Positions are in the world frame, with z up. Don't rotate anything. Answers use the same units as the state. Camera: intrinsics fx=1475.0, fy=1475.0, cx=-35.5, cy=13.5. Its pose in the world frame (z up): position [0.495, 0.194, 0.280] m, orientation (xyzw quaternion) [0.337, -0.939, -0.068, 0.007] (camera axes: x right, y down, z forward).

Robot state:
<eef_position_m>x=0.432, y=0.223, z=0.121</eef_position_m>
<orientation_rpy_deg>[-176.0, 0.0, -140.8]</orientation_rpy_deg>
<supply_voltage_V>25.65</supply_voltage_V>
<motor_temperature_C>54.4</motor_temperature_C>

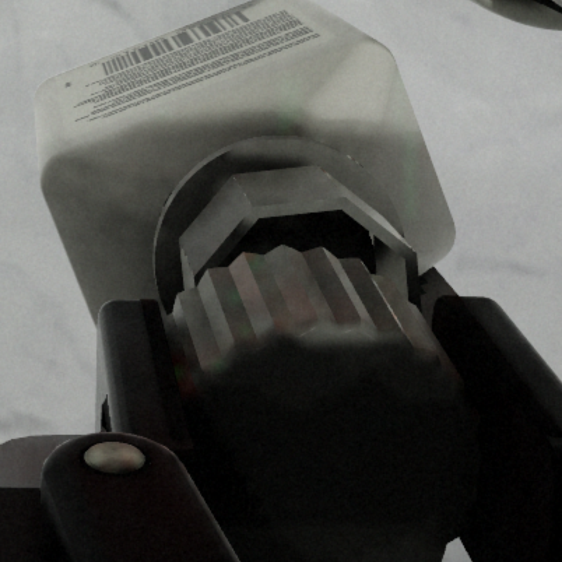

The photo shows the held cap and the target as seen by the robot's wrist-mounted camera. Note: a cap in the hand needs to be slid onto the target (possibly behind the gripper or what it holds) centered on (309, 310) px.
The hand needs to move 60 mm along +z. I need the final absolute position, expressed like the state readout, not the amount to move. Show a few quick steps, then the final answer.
Now at x=0.432, y=0.223, z=0.121
Move by x=0.000, y=0.000, z=0.060
x: 0.432 + 0.000 = 0.432
y: 0.223 + 0.000 = 0.223
z: 0.121 + 0.060 = 0.181
So: x=0.432, y=0.223, z=0.181
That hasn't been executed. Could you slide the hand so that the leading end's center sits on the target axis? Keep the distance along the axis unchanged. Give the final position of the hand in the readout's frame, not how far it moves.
x=0.433, y=0.216, z=0.121
